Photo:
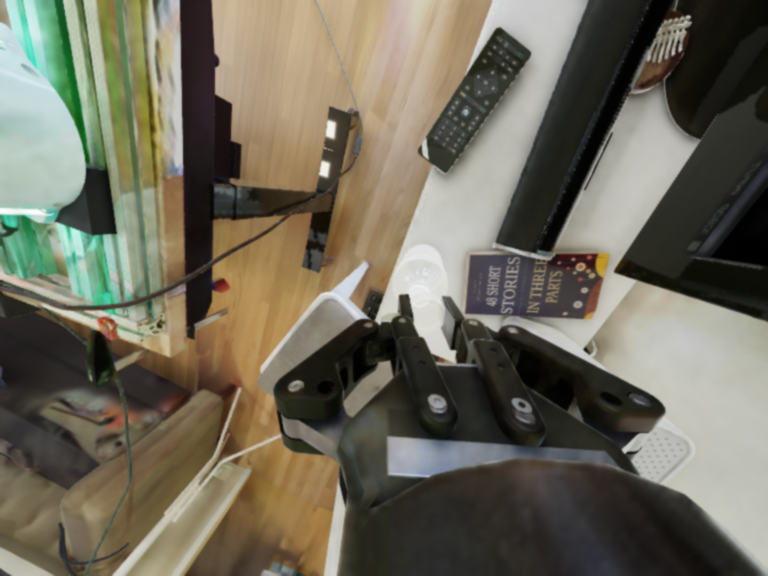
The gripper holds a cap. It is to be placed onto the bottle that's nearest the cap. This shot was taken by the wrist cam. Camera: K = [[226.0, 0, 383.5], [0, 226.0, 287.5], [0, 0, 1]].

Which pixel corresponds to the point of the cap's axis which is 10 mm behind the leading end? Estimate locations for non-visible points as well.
[426, 316]

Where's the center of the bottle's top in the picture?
[418, 297]

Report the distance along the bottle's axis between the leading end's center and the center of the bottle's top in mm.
Unclear from this far: roughly 41 to 64 mm. A closer look would settle it.

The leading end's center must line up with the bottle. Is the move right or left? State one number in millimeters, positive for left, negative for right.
4.8

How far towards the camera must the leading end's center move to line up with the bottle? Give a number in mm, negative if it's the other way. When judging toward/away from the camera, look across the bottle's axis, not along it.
-9.2

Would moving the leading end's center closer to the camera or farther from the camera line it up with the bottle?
Farther

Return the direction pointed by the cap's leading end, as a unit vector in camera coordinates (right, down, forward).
[0.01, -0.29, 0.96]

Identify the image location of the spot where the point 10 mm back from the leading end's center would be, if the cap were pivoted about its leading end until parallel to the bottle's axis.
[423, 316]

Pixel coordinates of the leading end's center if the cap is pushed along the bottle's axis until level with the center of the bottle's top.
[424, 288]
